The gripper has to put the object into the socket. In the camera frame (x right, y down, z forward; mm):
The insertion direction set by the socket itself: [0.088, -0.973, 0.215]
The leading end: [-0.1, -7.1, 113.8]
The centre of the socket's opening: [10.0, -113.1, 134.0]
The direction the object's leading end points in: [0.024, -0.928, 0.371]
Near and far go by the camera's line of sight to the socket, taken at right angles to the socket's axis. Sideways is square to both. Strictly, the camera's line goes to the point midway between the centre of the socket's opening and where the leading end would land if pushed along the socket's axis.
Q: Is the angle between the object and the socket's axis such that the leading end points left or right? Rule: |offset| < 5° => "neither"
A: neither

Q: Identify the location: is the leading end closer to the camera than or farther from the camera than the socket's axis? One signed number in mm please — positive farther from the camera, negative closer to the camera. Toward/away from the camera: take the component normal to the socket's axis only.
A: 3.3

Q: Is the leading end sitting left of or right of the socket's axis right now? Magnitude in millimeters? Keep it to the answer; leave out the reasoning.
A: Left, 0.4 mm

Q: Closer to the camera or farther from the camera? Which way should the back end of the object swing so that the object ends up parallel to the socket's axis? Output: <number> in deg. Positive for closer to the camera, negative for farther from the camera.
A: -9
